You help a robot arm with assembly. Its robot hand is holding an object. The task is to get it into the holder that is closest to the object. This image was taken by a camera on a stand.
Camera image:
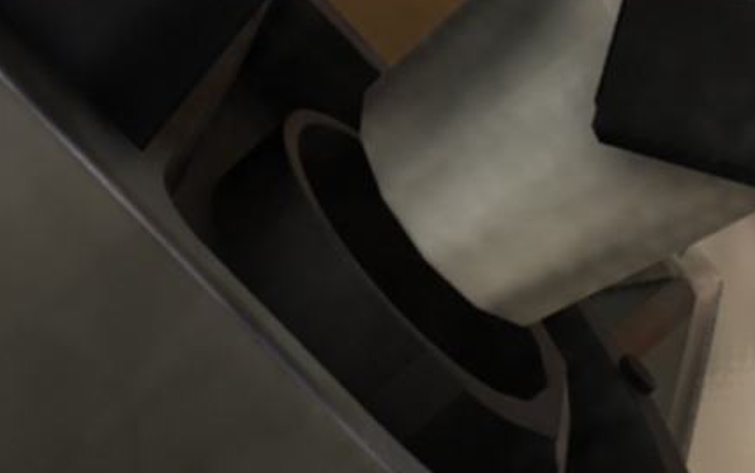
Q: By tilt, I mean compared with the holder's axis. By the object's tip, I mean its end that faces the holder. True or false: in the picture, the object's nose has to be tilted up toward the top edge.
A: False

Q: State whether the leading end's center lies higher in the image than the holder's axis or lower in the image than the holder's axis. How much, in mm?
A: 3 mm higher

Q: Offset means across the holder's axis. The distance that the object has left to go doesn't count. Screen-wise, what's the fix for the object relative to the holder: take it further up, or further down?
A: Take it further down on the screen.

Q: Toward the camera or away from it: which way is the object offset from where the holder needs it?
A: Away

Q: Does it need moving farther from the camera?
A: No.

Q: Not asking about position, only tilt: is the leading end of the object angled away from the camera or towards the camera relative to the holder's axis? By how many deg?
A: 7.4 deg away
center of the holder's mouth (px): [422, 262]
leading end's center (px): [454, 206]
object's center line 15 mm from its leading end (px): [544, 142]
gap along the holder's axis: 8 mm
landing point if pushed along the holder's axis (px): [411, 243]
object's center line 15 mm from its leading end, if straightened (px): [541, 130]
